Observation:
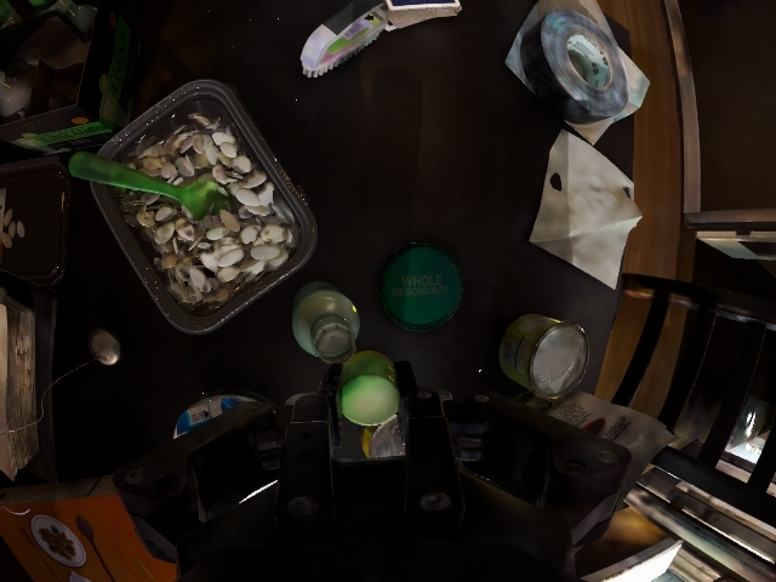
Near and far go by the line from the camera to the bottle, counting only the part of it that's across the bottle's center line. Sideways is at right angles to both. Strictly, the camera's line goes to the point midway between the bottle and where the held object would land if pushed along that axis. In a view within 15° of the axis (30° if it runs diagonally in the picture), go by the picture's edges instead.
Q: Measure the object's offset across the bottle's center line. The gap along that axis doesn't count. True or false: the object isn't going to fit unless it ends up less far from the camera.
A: True
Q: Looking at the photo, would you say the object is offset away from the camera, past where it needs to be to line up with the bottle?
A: Yes
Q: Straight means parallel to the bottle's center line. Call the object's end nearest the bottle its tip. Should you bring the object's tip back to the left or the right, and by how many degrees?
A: The left, 12°
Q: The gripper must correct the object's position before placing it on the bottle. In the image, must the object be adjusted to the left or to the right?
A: To the left
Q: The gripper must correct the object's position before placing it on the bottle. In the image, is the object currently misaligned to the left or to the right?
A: To the right
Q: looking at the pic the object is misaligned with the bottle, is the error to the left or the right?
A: to the right
